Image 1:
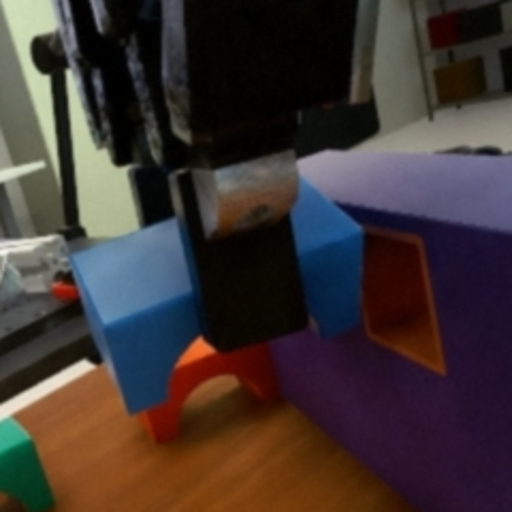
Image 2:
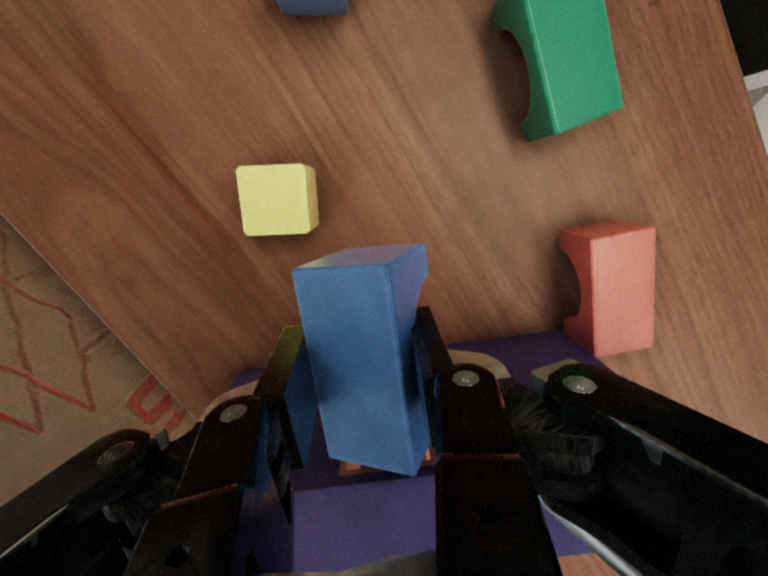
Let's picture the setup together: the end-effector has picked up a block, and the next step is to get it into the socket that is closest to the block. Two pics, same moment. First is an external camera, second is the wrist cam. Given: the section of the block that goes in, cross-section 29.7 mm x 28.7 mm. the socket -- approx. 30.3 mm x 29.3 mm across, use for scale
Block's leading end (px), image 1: (328, 247)
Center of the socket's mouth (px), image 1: (391, 293)
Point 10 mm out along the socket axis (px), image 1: (355, 306)
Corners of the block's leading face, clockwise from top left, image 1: (297, 169), (365, 228), (361, 326), (300, 262)
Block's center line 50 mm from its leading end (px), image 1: (137, 320)
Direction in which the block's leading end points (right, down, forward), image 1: [0.93, -0.35, 0.10]
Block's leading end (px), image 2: (389, 435)
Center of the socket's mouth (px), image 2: (386, 435)
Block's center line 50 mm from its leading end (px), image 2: (366, 288)
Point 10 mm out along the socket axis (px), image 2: (383, 412)
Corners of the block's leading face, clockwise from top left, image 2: (370, 404), (443, 414), (415, 479), (328, 459)
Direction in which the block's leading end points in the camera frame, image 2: [0.13, 0.96, 0.25]
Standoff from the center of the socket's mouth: 12 mm
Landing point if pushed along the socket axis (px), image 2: (394, 466)
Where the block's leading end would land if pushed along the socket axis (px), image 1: (375, 231)
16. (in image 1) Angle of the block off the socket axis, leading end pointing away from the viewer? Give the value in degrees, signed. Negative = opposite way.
0
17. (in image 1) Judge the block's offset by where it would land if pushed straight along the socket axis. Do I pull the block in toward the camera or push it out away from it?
Push it out away from the camera, 4 mm.
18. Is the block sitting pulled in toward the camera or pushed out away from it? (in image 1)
Pulled in toward the camera, 4 mm.
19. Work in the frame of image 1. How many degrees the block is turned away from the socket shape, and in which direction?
25° clockwise
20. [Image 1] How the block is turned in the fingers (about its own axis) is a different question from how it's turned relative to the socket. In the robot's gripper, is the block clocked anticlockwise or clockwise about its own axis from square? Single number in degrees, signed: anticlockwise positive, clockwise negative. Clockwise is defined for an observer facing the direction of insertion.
-26
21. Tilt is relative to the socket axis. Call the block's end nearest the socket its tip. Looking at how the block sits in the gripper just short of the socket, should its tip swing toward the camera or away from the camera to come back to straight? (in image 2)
Its tip should swing 2° away from the camera.
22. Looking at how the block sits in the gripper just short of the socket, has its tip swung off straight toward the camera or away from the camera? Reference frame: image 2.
Its tip has swung 2° toward the camera.
